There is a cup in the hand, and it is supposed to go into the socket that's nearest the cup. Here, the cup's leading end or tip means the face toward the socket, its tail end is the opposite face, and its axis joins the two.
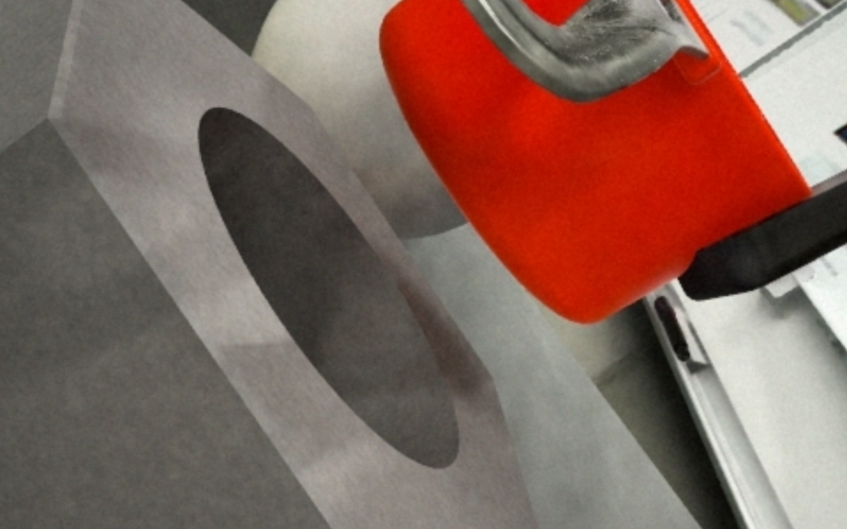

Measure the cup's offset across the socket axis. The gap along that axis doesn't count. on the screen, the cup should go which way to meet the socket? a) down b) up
a
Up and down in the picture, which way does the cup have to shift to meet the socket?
Down
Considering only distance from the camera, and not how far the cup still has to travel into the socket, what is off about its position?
It is too far from the camera
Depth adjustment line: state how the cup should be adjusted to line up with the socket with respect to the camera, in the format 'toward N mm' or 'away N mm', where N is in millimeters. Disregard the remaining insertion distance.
toward 17.5 mm
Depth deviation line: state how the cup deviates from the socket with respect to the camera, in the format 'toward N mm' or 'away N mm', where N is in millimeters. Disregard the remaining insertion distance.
away 17.5 mm
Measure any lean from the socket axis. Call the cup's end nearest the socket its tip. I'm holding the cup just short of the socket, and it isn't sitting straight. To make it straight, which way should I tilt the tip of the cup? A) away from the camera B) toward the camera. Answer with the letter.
B
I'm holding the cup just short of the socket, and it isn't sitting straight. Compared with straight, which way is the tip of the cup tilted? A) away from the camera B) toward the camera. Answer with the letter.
A
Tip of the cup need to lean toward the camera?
Yes
